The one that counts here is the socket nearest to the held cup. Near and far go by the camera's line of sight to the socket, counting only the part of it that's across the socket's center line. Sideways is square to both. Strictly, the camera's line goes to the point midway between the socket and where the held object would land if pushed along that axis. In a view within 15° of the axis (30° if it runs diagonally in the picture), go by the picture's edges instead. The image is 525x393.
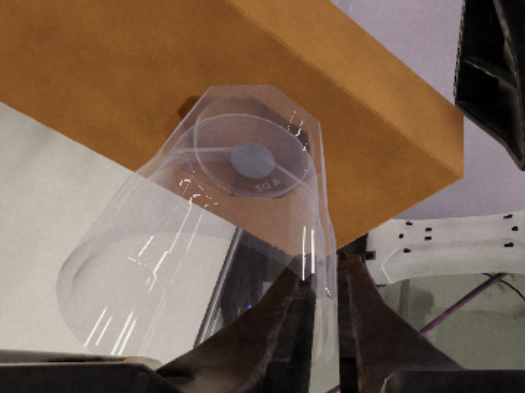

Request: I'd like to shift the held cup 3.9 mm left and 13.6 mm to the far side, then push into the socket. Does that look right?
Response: Not yet. Swing the held cup's back end 12° to the far side, pivoting on its leading end. Then make that move, and push it straight in.
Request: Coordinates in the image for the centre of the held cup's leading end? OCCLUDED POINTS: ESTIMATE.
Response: (254, 146)
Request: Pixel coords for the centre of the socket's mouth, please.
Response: (240, 152)
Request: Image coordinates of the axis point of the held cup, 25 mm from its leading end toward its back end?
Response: (240, 195)
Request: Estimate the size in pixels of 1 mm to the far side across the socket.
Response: 1.9
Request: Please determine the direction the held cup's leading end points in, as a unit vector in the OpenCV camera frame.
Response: [0.01, -0.68, 0.73]
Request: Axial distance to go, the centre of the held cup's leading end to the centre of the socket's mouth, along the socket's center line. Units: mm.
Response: 7.3 mm
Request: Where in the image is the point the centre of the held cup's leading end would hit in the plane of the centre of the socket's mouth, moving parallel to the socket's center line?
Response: (259, 130)
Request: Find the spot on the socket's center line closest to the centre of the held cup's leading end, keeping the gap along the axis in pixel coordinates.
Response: (235, 168)
